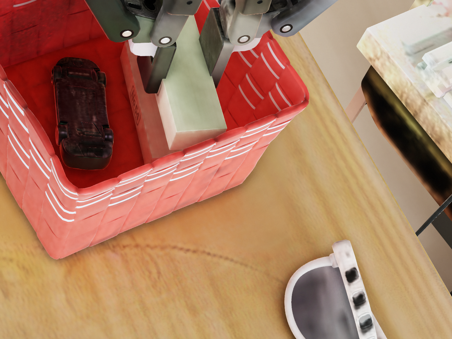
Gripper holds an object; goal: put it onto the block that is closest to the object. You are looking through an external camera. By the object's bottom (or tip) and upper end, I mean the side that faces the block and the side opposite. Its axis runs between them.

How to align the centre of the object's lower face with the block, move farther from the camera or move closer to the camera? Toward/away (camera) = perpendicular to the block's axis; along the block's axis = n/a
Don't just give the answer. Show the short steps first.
Bottom at [176, 81], block at [160, 96]
Gap along the axis ≈ 47.9 mm
Pushed straight on, it lands at [154, 136]
Its miss has a component of 39.8 px closer to the camera
Scale that way ≈ 1.54 px/mm
Offset = 39.8 / 1.54 = 25.8 mm
=> Farther

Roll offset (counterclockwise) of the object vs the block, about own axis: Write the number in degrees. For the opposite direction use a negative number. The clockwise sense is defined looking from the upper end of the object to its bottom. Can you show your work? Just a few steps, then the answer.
Across its bottom, its midline runs from [151, 83] to [199, 80]
Matched to the block, that would run from [151, 82] to [200, 80]
So it's rolled about 1° counterclockwise
=> 1

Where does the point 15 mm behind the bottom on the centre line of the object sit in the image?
[183, 62]

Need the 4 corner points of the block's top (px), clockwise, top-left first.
[124, 40], [169, 39], [199, 155], [151, 158]

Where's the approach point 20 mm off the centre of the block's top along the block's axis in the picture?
[169, 73]

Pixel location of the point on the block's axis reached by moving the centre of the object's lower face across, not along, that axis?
[182, 40]

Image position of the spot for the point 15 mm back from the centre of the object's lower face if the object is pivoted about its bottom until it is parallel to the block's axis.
[183, 62]
